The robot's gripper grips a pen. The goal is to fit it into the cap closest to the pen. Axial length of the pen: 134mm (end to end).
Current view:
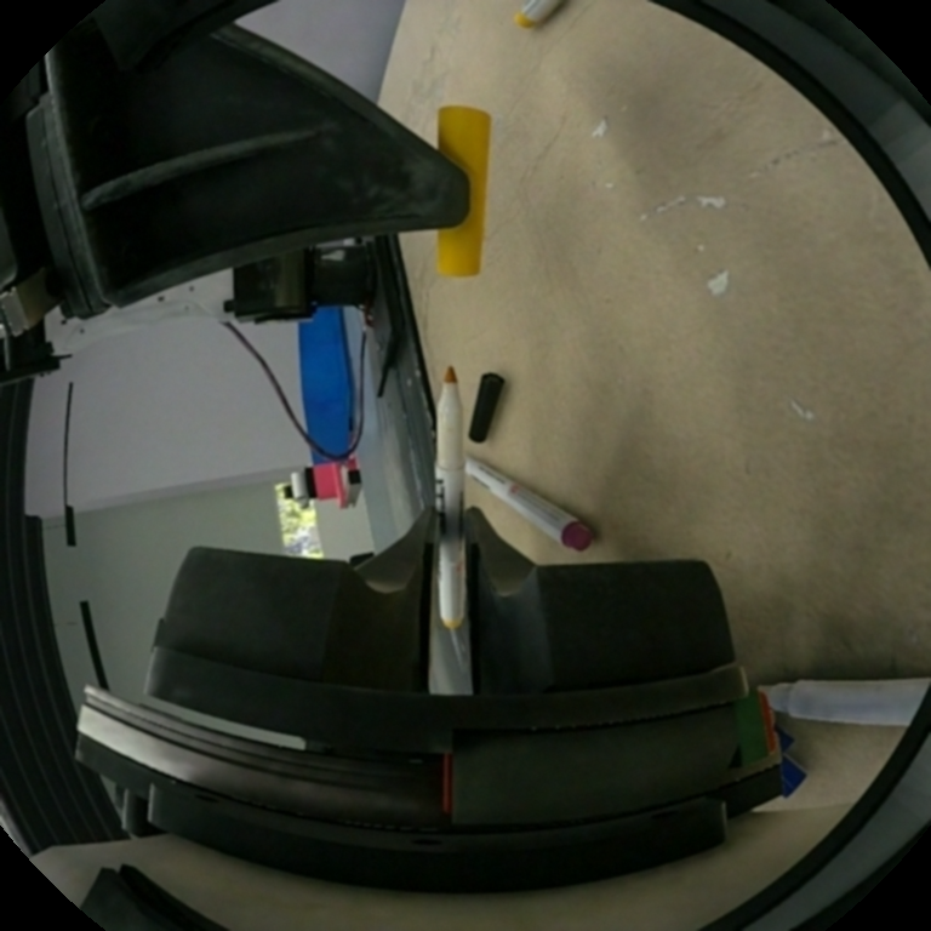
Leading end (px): [450, 366]
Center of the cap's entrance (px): [459, 271]
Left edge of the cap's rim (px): [440, 270]
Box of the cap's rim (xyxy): [440, 266, 477, 276]
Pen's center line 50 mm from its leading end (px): [451, 498]
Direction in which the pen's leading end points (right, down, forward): [0.02, -0.79, -0.61]
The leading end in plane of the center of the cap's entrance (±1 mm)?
No
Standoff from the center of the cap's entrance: 27.1 mm
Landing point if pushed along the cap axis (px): [452, 273]
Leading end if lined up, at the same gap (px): [456, 362]
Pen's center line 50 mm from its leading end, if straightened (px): [449, 487]
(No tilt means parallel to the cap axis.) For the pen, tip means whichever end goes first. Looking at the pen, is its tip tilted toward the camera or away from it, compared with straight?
away
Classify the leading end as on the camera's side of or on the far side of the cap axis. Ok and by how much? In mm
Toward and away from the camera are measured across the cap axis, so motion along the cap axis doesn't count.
Camera's side, 2.1 mm
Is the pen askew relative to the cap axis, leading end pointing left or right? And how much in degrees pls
Left, 1°
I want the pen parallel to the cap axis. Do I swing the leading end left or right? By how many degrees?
Right, 1°
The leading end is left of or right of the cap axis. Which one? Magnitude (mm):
Left, 1.7 mm
